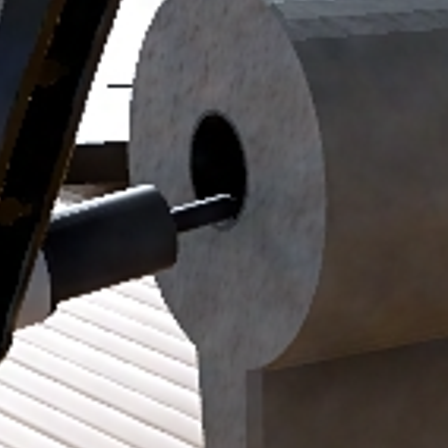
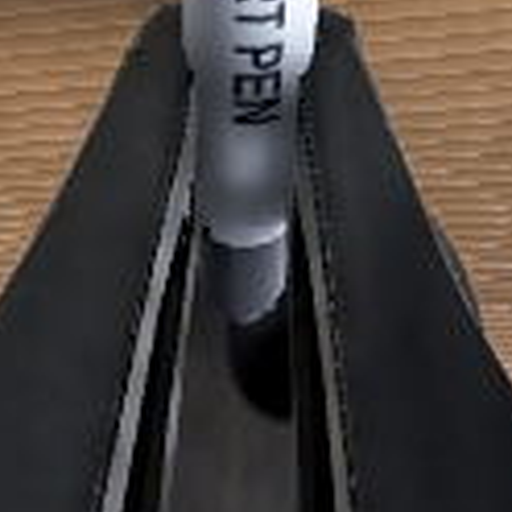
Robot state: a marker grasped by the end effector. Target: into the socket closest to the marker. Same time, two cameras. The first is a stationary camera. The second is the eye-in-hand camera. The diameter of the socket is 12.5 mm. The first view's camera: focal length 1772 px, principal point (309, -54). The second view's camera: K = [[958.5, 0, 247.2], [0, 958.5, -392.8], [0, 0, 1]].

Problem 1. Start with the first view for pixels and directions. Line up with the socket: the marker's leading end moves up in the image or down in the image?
up
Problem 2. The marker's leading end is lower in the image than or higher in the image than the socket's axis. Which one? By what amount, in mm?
lower, 4.0 mm
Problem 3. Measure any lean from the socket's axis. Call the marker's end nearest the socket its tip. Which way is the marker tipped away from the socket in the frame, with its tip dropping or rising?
rising
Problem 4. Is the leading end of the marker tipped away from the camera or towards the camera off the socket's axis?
towards
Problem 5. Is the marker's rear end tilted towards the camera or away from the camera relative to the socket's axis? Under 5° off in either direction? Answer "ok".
ok
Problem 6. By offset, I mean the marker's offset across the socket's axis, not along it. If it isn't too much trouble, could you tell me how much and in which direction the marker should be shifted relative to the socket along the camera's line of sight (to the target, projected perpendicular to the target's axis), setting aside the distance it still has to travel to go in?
4.1 mm away from the camera
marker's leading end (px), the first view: (235, 204)
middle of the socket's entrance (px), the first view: (217, 169)
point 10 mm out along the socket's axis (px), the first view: (136, 179)
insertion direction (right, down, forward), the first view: [0.84, -0.03, 0.54]
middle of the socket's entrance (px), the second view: (286, 346)
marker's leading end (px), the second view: (241, 315)
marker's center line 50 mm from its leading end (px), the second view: (254, 9)
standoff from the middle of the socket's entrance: 0.6 mm
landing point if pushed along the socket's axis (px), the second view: (241, 317)
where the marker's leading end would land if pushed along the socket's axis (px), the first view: (239, 203)
